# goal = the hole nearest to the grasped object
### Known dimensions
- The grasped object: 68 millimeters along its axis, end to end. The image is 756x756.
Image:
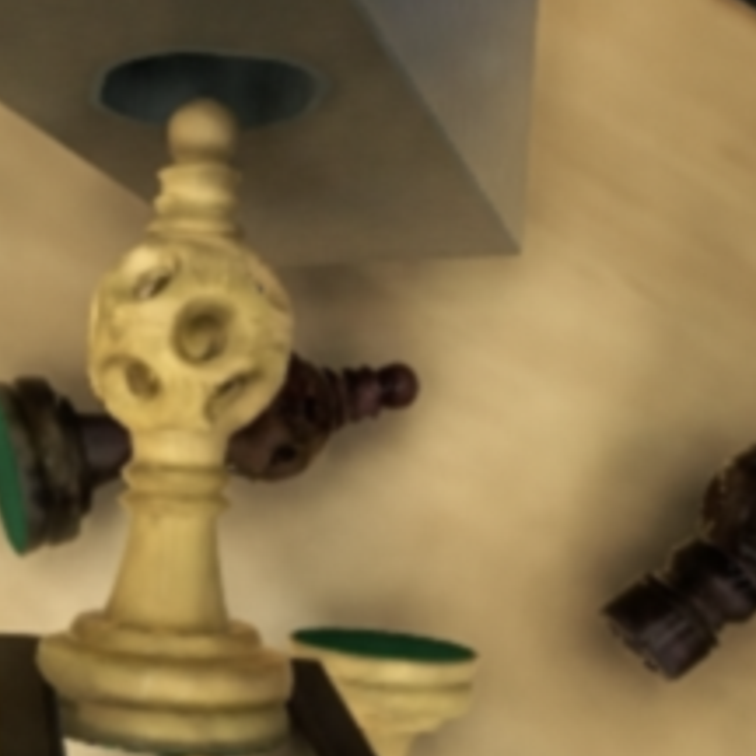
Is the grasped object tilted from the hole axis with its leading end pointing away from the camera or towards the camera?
towards
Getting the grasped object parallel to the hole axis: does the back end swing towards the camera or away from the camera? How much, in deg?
towards, 5.1 degrees
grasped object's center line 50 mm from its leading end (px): (174, 565)
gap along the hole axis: 1 mm
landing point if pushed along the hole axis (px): (205, 93)
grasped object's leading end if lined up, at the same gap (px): (206, 101)
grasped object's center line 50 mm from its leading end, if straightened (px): (174, 566)
